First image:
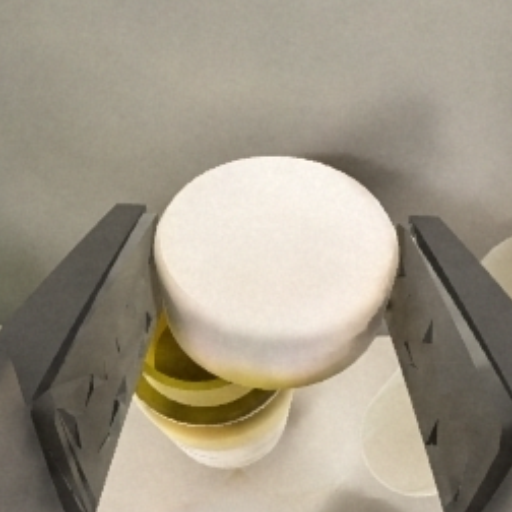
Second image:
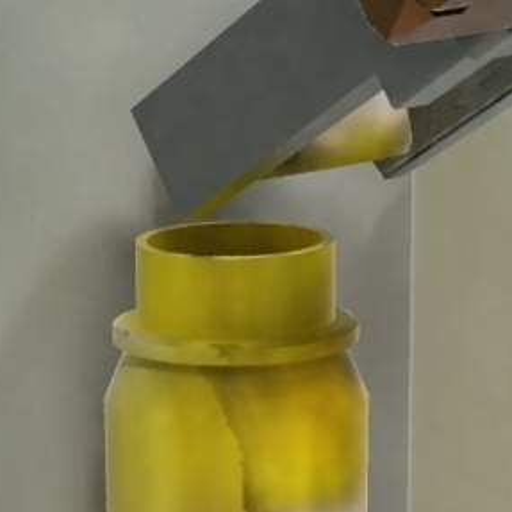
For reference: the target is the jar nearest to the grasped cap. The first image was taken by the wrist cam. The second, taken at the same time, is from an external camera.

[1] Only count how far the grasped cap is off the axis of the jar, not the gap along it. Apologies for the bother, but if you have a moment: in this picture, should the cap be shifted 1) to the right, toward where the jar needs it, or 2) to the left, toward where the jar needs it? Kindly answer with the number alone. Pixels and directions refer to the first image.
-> 2
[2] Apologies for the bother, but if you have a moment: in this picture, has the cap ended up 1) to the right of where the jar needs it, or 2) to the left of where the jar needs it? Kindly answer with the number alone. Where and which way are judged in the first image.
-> 1
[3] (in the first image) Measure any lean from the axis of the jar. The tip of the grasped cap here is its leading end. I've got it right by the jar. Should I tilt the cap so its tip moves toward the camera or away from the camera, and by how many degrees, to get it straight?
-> Tip away from the camera, 11°
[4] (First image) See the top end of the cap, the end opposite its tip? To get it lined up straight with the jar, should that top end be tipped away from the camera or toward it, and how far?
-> Toward the camera, 11 degrees.
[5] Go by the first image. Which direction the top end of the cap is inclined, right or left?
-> It is inclined to the right.
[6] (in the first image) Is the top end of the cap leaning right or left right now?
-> Right
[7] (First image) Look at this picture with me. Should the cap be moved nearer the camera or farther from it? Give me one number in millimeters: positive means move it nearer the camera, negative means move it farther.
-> -2.1 mm
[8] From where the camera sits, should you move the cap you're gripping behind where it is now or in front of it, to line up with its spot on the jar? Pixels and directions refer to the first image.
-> Behind
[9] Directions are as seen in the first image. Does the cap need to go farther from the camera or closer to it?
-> Farther from the camera, by 2.1 mm.
